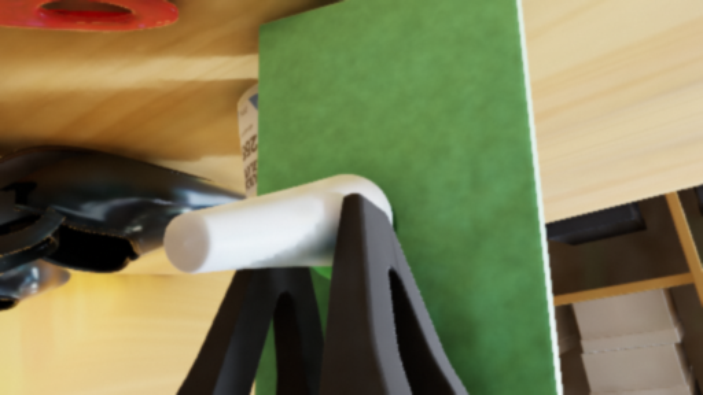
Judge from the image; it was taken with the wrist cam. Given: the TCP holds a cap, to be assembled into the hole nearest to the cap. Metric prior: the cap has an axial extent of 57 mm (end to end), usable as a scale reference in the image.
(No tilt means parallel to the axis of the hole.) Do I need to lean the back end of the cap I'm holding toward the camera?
No.
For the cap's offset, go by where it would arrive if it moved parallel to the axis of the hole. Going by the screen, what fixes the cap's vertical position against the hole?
Bring it lower
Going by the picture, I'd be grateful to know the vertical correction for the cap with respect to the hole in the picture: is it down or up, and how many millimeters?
Down, 2.7 mm
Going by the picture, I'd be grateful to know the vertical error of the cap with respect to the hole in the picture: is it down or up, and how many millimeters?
Up, 2.7 mm
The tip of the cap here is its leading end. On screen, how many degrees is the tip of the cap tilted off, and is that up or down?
11°, up
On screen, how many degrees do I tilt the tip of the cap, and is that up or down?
11°, down
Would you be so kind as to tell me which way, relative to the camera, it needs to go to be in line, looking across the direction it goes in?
Away from the camera
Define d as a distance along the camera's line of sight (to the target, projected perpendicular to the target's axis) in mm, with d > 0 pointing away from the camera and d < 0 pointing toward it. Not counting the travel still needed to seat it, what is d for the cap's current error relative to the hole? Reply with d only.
-7.6
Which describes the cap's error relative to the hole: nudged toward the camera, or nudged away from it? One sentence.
It's nudged toward the camera.
